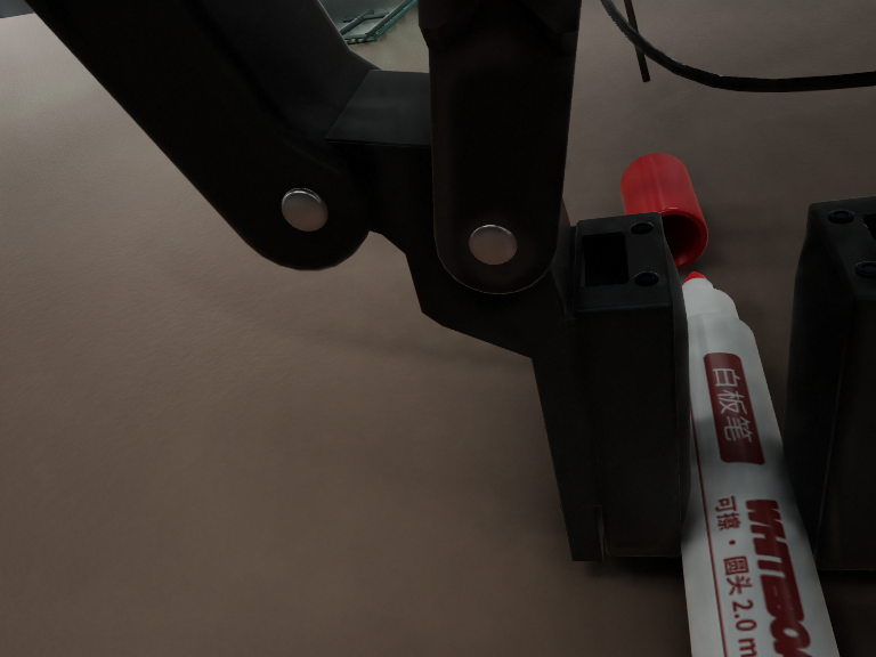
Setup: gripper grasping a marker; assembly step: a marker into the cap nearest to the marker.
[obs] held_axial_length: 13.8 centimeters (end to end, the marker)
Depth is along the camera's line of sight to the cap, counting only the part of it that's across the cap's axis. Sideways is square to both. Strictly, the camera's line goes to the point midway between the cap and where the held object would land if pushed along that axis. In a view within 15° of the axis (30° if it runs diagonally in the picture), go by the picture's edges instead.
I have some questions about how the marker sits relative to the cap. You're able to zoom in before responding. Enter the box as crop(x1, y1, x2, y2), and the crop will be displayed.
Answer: crop(560, 160, 780, 380)
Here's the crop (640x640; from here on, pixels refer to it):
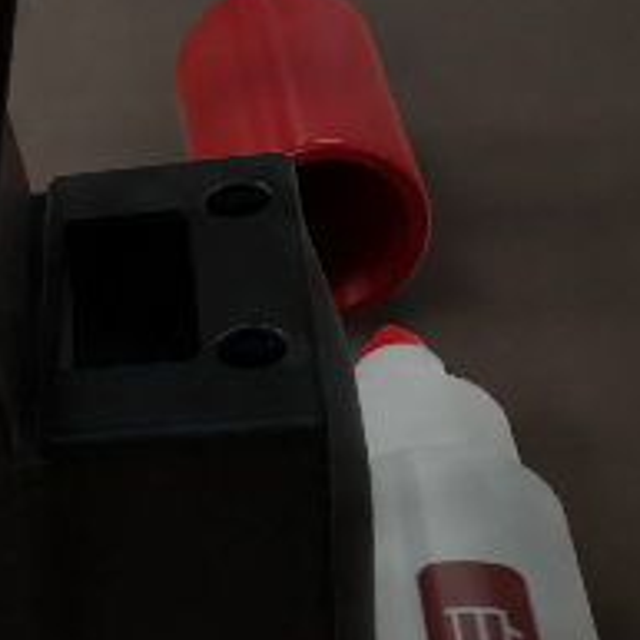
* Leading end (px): x=389, y=334
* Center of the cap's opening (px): x=318, y=238
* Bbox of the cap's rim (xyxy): [226, 160, 411, 312]
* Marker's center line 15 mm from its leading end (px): x=411, y=457
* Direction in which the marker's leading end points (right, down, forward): [0.18, -0.61, 0.77]
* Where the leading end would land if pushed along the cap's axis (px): x=364, y=252
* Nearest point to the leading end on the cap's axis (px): x=340, y=320

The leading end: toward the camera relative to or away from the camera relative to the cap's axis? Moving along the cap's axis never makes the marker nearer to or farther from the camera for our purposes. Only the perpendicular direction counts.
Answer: Away

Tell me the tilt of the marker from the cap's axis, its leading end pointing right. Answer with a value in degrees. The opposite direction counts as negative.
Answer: +3.4
